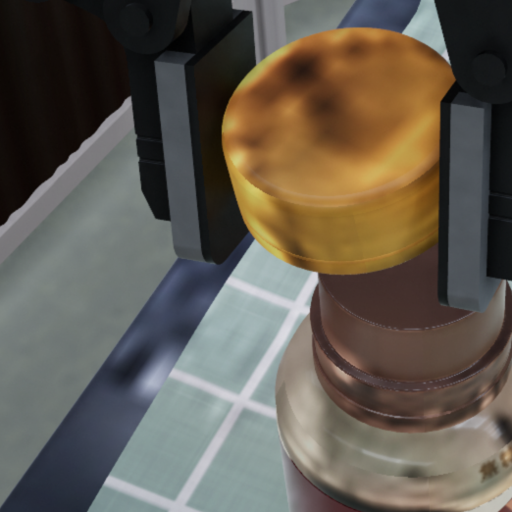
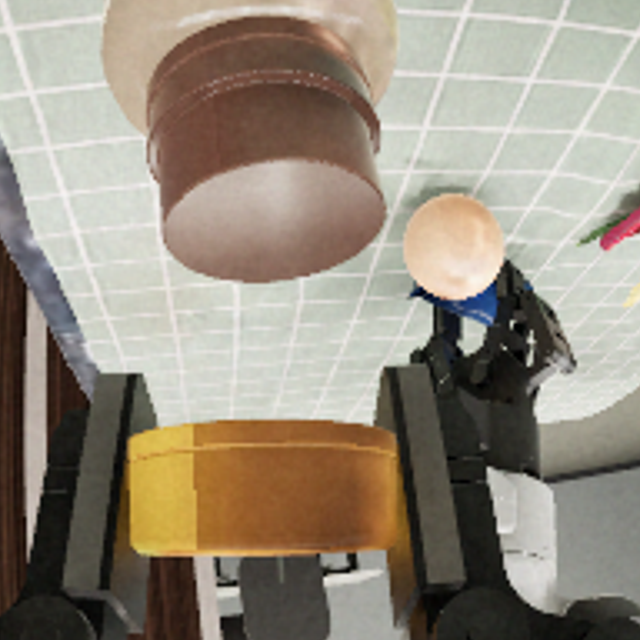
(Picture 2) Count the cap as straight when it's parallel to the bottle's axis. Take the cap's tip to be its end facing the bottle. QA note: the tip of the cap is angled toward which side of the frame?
Right
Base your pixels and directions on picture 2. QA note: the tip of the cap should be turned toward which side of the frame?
Left
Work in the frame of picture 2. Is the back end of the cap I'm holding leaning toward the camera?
No.
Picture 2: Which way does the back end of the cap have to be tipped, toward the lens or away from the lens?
Toward the lens
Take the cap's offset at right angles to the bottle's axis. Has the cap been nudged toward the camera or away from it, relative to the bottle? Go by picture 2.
Away from it
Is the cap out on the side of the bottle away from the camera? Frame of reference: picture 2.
Yes
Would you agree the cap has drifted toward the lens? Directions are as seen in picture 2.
No
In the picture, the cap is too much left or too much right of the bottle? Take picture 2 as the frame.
Too much left
